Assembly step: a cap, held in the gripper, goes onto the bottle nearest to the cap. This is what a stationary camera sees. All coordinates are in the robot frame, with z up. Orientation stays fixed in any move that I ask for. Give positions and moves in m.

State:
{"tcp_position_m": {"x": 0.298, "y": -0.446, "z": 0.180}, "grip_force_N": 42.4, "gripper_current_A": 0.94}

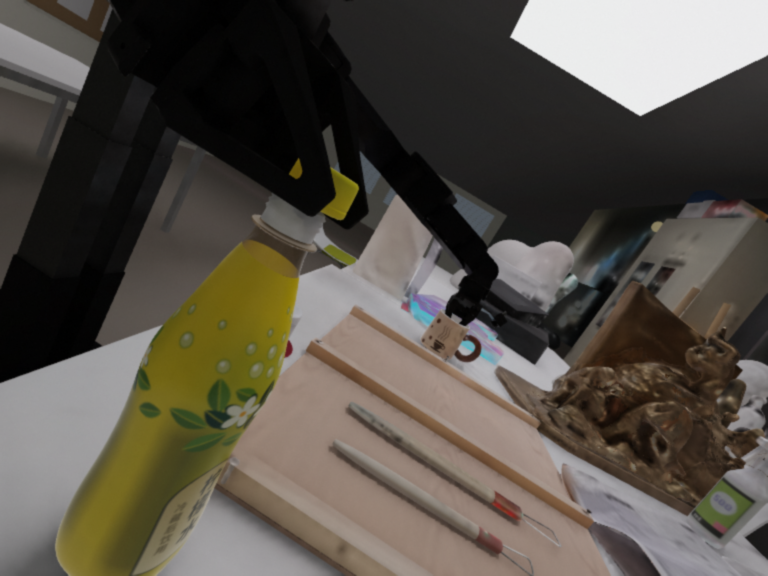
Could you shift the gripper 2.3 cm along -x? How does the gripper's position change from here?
{"x": -0.023, "y": 0.000, "z": 0.000}
